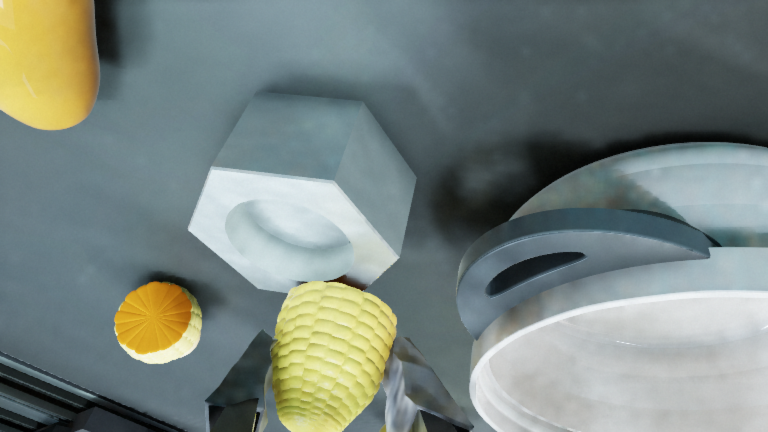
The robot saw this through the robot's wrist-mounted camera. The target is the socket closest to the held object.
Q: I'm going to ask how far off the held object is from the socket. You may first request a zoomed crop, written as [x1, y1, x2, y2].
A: [140, 52, 520, 432]
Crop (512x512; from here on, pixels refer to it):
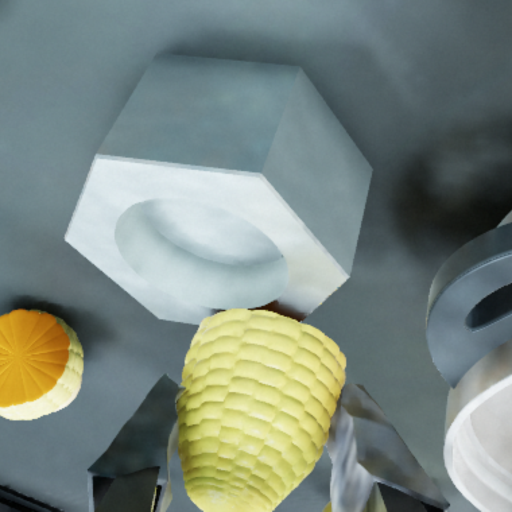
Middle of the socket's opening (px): (201, 259)
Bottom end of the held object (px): (271, 350)
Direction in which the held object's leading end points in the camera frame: [0.19, -0.75, 0.64]
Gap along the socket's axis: 3.9 mm
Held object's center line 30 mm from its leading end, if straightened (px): (237, 472)
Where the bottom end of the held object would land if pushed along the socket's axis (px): (275, 336)
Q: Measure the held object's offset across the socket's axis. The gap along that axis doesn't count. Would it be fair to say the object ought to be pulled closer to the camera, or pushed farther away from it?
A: pulled
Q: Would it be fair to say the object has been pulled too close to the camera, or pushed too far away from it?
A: pushed
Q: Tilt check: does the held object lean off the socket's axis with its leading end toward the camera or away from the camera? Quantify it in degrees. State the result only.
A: Toward, 0.4°
